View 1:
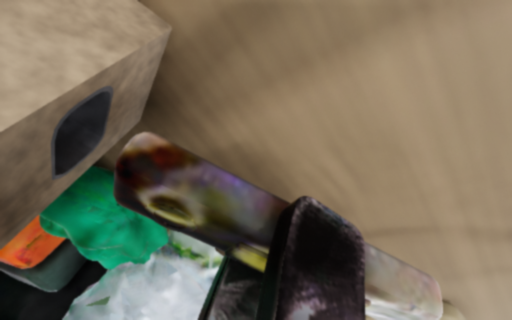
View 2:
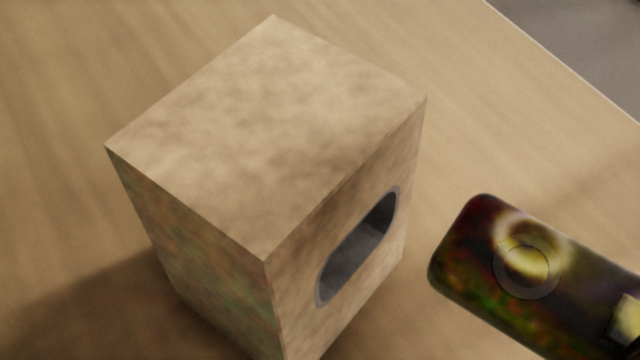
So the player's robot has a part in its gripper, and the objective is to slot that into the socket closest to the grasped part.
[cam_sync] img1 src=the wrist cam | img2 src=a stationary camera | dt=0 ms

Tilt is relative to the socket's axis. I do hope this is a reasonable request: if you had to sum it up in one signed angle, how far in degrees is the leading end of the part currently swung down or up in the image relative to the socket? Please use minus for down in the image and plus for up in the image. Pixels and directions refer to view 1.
-6°
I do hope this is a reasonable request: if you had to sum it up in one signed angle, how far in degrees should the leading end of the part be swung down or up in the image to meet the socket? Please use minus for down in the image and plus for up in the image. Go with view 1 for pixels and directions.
+6°
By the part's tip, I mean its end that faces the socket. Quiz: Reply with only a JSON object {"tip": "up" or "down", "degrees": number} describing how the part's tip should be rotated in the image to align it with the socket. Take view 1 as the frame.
{"tip": "up", "degrees": 6}
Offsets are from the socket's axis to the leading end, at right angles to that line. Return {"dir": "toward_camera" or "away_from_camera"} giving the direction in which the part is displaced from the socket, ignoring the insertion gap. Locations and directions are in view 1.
{"dir": "toward_camera"}
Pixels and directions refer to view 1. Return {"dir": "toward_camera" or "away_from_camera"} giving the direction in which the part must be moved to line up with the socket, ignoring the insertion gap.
{"dir": "away_from_camera"}
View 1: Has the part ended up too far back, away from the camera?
No
